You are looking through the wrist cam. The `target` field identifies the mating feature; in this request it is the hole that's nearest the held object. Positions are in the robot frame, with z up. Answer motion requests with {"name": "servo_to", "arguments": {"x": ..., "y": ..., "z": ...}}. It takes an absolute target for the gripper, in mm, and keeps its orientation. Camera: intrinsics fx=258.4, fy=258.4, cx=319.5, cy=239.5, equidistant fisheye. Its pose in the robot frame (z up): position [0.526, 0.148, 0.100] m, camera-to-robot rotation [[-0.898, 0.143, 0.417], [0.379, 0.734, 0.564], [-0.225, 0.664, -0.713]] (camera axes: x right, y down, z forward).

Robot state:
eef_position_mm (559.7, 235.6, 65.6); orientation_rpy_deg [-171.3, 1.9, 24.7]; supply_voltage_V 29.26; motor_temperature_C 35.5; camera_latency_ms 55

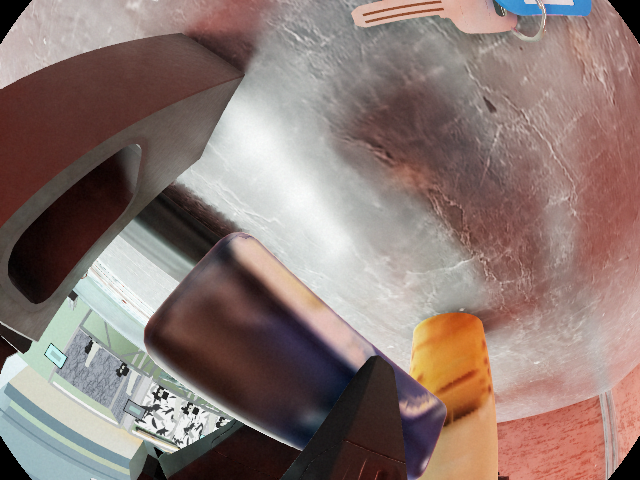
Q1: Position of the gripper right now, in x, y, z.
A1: (559.7, 235.6, 65.6)
